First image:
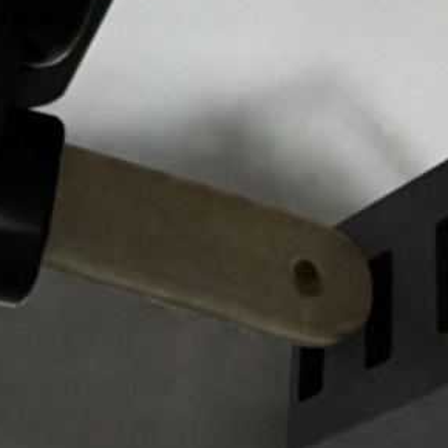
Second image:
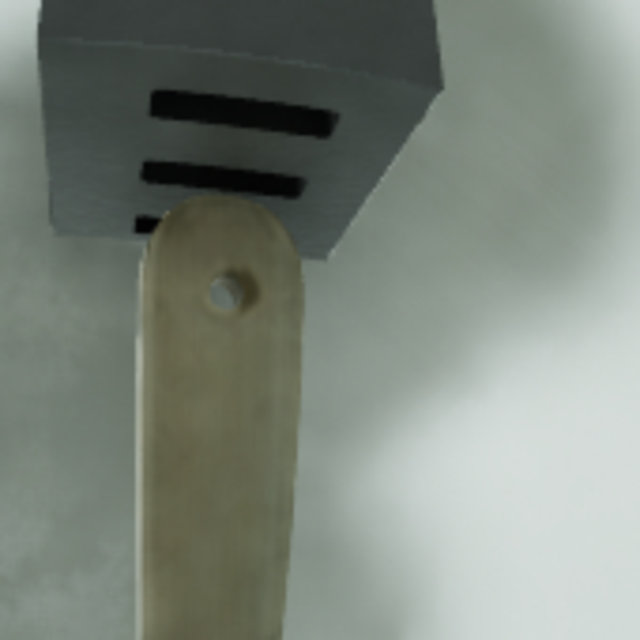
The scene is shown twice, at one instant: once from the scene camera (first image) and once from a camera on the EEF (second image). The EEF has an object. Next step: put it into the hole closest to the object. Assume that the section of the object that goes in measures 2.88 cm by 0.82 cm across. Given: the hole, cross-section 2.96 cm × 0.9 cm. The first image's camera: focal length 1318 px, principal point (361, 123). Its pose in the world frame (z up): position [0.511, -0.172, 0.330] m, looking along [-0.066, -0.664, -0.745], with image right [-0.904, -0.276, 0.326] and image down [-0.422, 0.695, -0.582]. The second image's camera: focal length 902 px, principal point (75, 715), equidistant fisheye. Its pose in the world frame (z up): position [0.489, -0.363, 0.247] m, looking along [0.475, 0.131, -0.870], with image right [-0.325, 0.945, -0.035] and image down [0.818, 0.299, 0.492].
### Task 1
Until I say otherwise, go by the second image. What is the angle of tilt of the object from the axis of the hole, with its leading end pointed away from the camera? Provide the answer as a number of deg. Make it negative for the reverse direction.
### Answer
-11
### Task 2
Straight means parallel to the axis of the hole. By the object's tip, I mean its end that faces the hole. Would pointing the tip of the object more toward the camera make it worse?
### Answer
Yes
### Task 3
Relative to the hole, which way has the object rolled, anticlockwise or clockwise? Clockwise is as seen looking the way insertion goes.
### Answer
Clockwise
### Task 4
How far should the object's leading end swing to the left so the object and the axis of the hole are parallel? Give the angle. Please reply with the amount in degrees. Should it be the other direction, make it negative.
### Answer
-1
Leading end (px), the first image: (365, 299)
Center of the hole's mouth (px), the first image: (378, 308)
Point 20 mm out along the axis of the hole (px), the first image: (314, 276)
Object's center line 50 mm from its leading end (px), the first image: (169, 240)
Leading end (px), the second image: (222, 199)
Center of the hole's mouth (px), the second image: (223, 179)
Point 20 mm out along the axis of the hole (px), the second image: (220, 276)
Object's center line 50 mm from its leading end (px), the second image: (217, 471)
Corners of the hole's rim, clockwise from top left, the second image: (142, 159), (309, 178), (298, 200), (139, 182)
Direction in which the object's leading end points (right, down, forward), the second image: [0.02, -0.96, -0.28]
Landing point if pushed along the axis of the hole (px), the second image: (222, 178)
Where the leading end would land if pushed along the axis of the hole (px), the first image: (379, 307)
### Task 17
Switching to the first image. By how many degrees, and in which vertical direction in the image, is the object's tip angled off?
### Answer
9° up
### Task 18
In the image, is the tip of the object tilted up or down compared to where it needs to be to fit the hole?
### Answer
up
